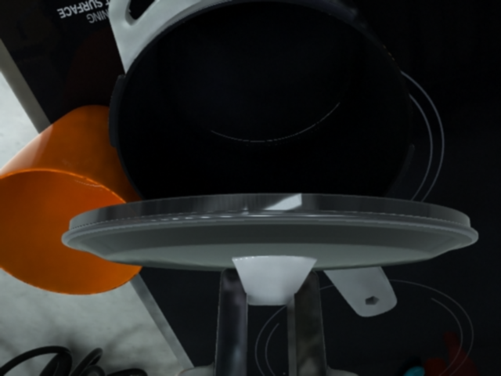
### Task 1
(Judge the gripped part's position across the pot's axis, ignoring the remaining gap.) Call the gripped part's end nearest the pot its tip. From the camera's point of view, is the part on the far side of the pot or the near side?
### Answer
The near side
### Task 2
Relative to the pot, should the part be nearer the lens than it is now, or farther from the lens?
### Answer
Farther
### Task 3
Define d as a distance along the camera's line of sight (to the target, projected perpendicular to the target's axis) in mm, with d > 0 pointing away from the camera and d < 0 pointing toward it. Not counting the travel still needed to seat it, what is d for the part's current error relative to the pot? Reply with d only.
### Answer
-6.1
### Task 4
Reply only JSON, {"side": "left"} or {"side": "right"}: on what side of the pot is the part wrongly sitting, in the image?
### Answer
{"side": "right"}
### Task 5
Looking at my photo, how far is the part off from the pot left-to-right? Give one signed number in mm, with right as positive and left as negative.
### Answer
+0.6 mm
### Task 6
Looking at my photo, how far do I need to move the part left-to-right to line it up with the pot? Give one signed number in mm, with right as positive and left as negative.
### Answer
-0.6 mm
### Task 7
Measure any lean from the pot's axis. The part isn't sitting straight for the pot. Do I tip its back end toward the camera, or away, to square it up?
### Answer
Toward
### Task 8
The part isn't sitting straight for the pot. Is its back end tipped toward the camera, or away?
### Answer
Away
